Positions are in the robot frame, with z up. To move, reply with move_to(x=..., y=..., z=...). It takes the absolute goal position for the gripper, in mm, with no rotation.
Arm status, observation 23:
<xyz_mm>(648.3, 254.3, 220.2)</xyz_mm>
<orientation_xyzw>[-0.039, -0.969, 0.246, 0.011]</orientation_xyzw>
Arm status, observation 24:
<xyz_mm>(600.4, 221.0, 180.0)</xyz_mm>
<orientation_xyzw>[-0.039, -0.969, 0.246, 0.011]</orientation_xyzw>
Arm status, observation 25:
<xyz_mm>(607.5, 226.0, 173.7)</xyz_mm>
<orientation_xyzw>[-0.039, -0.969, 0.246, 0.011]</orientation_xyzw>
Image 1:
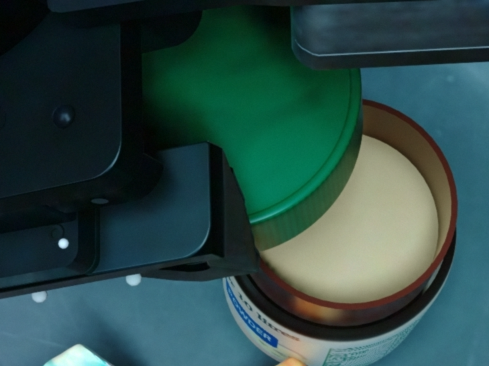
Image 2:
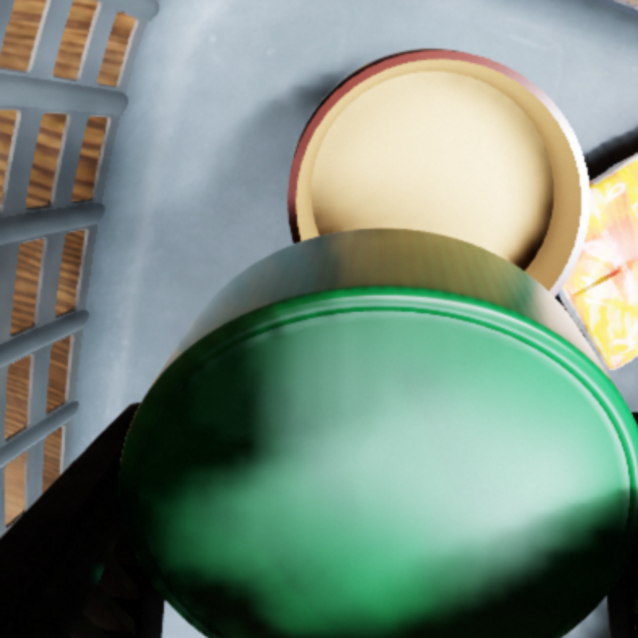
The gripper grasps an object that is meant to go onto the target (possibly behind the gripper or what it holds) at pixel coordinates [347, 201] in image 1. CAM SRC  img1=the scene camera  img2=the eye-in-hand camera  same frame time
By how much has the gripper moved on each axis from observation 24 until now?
(7.1, 5.0, -6.3)
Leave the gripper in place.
move_to(x=607.5, y=226.0, z=173.7)
